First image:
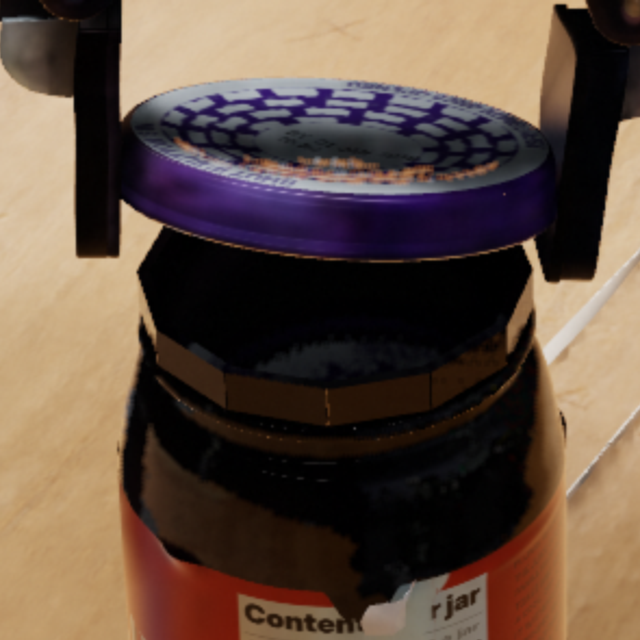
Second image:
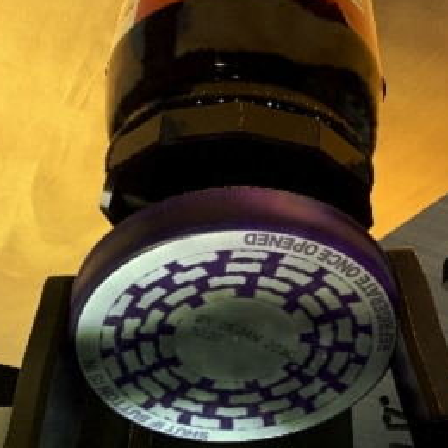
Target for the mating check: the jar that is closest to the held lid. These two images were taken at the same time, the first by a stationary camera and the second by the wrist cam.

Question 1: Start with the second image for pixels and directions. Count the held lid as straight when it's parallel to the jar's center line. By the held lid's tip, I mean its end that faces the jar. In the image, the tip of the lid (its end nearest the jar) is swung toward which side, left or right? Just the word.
left

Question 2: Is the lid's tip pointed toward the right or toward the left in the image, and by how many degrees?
Toward the left, 5°

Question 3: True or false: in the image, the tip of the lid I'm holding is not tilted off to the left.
False

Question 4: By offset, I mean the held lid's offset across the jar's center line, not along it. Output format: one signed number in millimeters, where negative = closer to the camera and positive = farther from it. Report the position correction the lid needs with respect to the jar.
-6.5

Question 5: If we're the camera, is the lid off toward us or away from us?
away from us

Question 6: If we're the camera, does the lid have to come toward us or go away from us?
toward us

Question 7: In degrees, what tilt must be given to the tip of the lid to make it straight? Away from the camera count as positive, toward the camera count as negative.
-18°

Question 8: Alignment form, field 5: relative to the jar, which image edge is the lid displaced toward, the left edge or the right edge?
Right edge

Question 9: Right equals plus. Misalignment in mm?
0.8 mm
